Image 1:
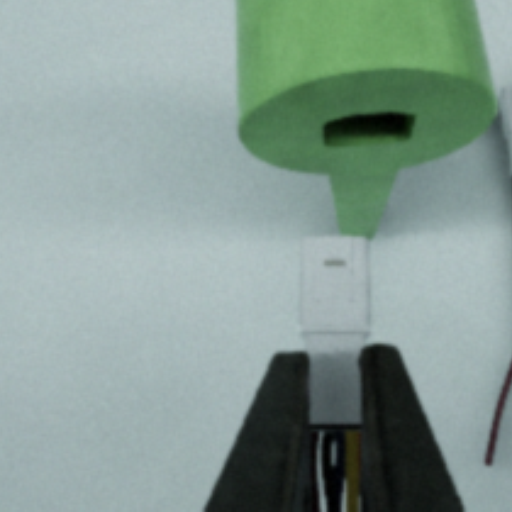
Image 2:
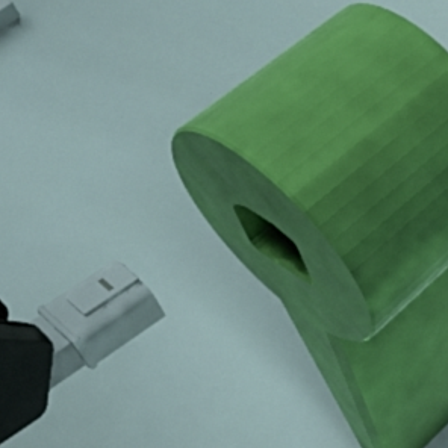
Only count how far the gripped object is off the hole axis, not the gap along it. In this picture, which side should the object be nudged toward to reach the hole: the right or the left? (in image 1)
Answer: It should be nudged toward the right.
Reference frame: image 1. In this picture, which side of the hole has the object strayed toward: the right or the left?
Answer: It has strayed toward the left.
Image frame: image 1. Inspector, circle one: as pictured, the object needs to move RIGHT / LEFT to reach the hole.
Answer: Right
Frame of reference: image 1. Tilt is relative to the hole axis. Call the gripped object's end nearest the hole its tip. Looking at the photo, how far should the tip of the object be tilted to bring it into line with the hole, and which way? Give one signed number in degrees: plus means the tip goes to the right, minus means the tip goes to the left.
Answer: -7°
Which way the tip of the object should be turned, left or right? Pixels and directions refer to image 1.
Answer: It should be turned to the left.
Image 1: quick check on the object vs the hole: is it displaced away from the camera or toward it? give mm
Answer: toward the camera, 3 mm
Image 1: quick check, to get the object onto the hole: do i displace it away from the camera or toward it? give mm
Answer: away from the camera, 3 mm
